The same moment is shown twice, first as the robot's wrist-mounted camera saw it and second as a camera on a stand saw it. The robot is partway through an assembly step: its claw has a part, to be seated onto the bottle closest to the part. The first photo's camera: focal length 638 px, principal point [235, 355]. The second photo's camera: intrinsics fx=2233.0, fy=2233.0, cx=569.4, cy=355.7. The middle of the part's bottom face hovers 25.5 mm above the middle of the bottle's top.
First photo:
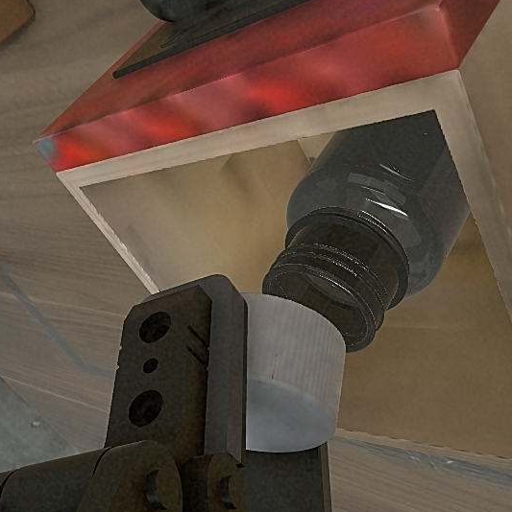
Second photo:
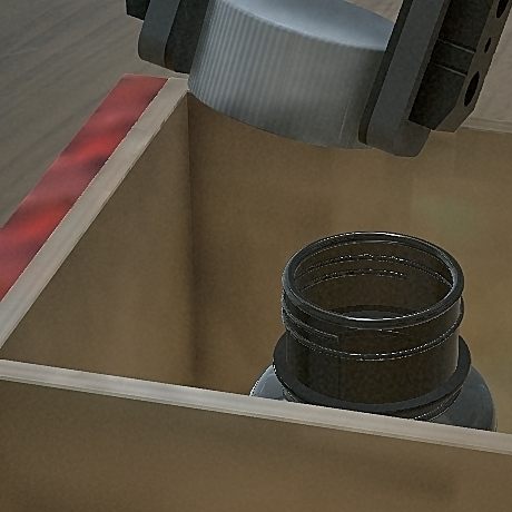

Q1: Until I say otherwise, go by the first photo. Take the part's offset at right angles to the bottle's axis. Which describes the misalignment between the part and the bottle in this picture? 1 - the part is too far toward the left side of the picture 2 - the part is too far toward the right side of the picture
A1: 1
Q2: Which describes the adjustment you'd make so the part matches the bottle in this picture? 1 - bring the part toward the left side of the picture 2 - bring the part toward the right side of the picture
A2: 2
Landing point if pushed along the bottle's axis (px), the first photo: [312, 261]
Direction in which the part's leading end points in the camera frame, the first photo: [0.18, -0.86, 0.48]
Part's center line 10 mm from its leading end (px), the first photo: [253, 381]
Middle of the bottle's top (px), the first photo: [315, 313]
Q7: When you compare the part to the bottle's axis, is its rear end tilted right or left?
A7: Right
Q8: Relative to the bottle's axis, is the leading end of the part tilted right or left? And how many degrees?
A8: 19° left
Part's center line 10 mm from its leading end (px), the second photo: [303, 58]
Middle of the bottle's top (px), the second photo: [373, 273]
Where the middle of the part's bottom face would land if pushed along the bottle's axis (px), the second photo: [289, 236]
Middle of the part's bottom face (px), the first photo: [260, 341]
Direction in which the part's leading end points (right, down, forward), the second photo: [-0.30, 0.90, 0.31]
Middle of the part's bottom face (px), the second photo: [288, 111]
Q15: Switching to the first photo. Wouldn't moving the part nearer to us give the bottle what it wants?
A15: No
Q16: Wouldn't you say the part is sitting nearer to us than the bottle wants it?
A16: Yes
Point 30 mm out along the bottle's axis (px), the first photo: [259, 403]
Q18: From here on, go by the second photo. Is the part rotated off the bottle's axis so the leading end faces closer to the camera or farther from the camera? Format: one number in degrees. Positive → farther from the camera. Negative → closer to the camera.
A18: -12
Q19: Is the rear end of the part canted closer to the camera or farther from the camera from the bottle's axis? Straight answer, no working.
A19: Farther
